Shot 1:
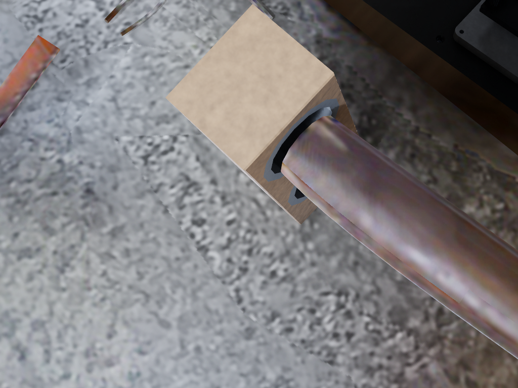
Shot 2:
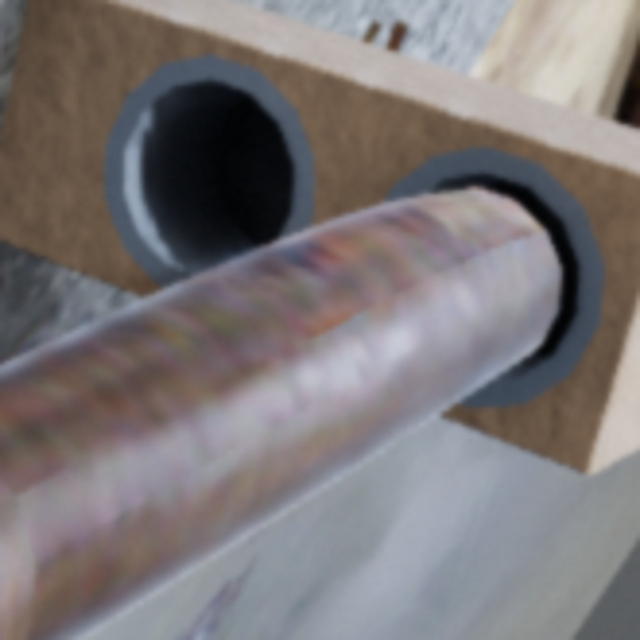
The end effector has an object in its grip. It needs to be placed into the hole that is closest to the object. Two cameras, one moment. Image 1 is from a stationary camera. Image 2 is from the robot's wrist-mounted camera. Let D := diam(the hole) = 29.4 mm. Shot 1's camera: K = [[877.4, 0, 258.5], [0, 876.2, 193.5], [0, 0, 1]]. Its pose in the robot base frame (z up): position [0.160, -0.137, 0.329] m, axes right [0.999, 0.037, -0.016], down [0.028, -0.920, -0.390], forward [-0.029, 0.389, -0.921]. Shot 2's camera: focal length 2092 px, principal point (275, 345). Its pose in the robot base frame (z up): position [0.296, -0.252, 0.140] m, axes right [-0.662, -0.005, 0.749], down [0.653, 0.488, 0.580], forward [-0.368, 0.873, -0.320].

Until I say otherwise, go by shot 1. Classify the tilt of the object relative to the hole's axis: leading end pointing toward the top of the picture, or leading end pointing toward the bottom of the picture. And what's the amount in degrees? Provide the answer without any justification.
Down, 3°

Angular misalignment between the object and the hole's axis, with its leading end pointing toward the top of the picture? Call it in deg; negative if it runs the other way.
-3

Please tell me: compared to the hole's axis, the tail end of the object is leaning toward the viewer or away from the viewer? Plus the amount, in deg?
Toward, 2°
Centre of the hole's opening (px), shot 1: (301, 140)
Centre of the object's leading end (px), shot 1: (306, 145)
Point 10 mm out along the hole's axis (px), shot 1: (323, 159)
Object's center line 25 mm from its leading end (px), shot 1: (363, 189)
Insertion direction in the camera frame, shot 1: [-0.70, -0.65, 0.29]
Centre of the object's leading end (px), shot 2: (474, 279)
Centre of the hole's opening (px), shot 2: (479, 279)
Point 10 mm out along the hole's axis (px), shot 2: (450, 287)
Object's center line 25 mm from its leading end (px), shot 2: (400, 314)
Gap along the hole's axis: 2.3 mm
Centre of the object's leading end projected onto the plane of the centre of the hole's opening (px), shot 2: (480, 278)
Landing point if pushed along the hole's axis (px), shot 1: (301, 141)

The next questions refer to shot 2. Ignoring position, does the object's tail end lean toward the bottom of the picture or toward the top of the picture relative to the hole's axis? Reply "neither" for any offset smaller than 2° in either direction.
Down
